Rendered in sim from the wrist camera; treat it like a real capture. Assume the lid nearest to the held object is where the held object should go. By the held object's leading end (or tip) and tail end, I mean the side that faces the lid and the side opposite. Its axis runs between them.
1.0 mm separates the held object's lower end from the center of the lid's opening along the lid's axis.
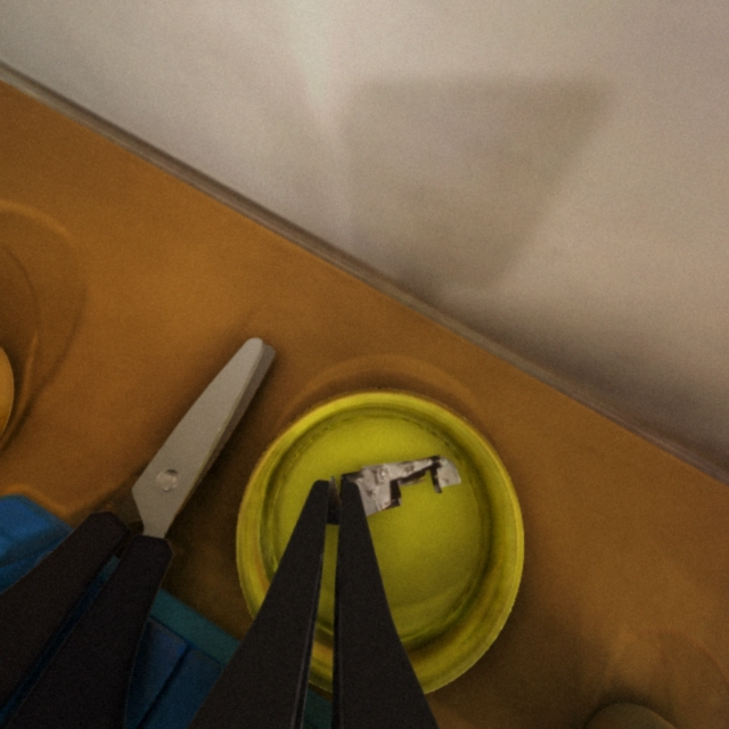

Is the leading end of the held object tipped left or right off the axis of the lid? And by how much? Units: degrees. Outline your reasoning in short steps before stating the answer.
Leading end at x=331, y=494
10 mm back along its center line: x=330, y=496
If it were straight, that would be at x=330, y=497
The difference has a component of 0.2 px left
At about 4.36 px/mm, that's 0.2 / 4.36 = 0.0 mm
Its tail end leans asin(0.0 / 10) = 0° that way
So: 0°

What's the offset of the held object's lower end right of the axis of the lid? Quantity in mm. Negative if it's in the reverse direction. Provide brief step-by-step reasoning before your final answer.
Leading end at x=331, y=494, lid at x=383, y=529
Gap along the axis ≈ 1.0 mm
Pushed straight in, it lands at x=331, y=494
Its miss has a component of 52.4 px left
Scale that way ≈ 3.9 px/mm
Offset = 52.4 / 3.9 = 13.4 mm
So: -13.4

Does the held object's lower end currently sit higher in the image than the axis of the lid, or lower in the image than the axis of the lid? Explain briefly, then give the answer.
Leading end at x=331, y=494, lid at x=383, y=529
Gap along the axis ≈ 1.0 mm
Pushed straight in, it lands at x=331, y=494
Its miss has a component of 35.4 px up in the image
Scale that way ≈ 4.17 px/mm
Offset = 35.4 / 4.17 = 8.5 mm
So: Higher

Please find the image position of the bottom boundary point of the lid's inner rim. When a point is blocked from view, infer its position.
x=385, y=692

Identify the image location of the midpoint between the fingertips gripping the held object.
x=335, y=492

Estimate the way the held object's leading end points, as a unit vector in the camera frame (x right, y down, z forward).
[-0.07, 0.27, 0.96]
